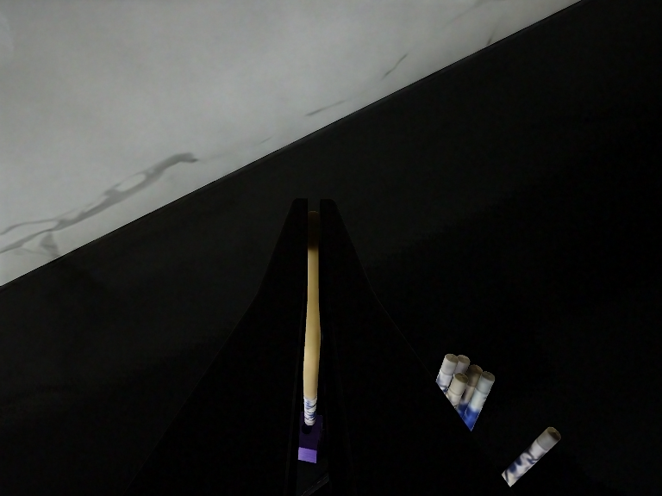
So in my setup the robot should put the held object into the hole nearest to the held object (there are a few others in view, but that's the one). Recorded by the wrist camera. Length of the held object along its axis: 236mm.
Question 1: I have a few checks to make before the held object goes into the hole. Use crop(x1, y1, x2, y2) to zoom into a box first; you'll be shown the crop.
crop(270, 360, 370, 460)
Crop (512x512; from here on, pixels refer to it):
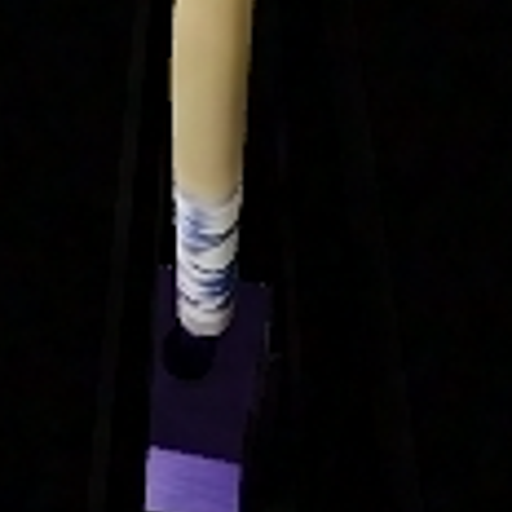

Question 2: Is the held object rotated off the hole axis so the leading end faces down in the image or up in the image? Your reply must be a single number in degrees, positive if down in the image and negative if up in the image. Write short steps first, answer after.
Leading end at (206, 308)
50 mm back along its center line: (208, 220)
If it were straight, that would be at (205, 182)
The difference has a component of 37.5 px down in the image
At about 8.73 px/mm, that's 37.5 / 8.73 = 4.3 mm
Its back end leans asin(4.3 / 50) = 5° that way, so its leading end points up in the image
So: -5

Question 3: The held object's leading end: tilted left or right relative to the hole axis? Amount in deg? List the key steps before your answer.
Leading end at (206, 308)
50 mm back along its center line: (208, 220)
If it were straight, that would be at (205, 182)
The difference has a component of 4.0 px right
At about 8.71 px/mm, that's 4.0 / 8.71 = 0.5 mm
Its back end leans asin(0.5 / 50) = 1° that way, so its leading end points left
So: 1° left

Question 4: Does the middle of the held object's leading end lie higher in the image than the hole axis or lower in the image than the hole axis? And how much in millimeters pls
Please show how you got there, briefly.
Leading end at (206, 308), hole at (188, 351)
Gap along the axis ≈ 39.9 mm
Pushed straight in, it lands at (207, 386)
Its miss has a component of 34.9 px down in the image
Scale that way ≈ 7.11 px/mm
Offset = 34.9 / 7.11 = 4.9 mm
So: 4.9 mm lower
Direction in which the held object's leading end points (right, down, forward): [-0.04, 0.53, 0.85]
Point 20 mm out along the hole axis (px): (186, 312)
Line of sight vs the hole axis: 15°
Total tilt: 5°
